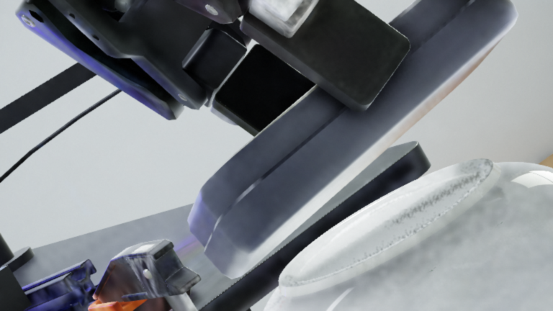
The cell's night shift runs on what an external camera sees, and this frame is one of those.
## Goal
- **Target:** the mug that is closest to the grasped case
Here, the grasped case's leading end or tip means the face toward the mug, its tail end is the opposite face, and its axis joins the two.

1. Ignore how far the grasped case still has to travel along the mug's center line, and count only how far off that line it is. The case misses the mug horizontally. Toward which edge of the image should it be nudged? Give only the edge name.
left
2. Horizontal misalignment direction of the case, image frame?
right
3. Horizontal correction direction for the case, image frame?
left
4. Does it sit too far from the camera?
No.
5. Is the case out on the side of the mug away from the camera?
No
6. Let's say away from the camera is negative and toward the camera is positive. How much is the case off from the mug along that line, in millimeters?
+7.8 mm
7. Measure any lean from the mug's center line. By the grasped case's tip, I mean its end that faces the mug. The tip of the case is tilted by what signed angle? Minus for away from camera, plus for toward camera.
+12°
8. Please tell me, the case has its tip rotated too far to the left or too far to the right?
Too far to the right.
